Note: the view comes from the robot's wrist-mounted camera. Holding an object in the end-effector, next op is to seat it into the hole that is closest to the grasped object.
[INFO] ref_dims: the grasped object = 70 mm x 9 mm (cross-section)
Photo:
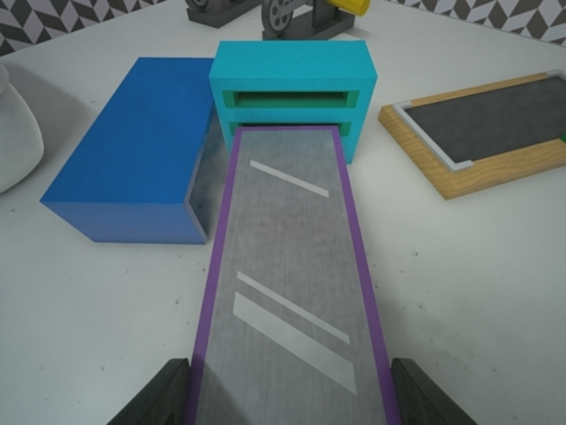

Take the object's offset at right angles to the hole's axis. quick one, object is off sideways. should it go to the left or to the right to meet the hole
to the right
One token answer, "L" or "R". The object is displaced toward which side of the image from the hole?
L
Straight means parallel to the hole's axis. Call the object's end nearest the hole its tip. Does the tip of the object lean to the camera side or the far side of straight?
It leans to the far side, by 3.4°.
